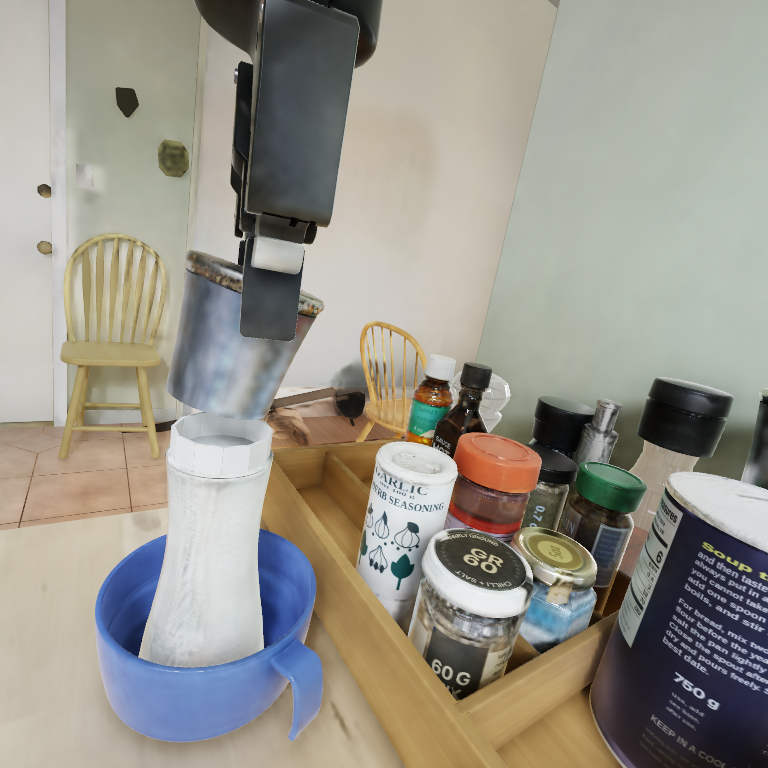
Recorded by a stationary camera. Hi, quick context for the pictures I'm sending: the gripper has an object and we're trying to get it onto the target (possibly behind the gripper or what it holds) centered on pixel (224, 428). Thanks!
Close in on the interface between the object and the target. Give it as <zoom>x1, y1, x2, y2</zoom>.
<zoom>110, 300, 300, 490</zoom>
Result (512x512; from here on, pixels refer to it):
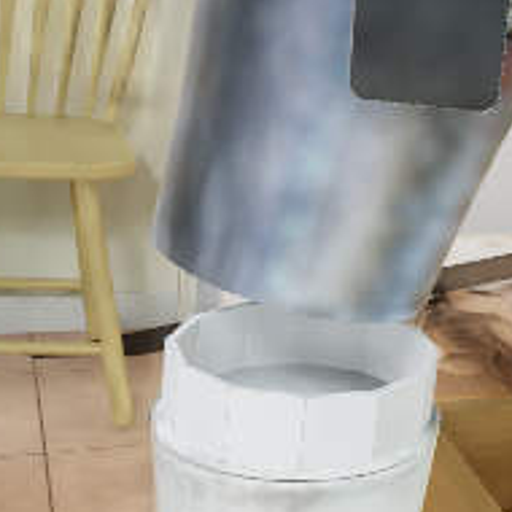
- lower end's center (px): (293, 267)
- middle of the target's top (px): (308, 344)
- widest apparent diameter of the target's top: 272 px
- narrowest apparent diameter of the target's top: 98 px
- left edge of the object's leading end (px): (150, 229)
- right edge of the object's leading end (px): (424, 301)
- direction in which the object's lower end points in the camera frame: [-0.37, 0.92, 0.15]
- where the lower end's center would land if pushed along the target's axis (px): (289, 313)

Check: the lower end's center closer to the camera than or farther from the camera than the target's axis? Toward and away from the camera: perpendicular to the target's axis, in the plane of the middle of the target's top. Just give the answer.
farther

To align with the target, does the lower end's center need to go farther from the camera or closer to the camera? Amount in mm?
closer, 15 mm

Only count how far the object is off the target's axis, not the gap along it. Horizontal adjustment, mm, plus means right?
4 mm

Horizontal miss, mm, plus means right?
-4 mm
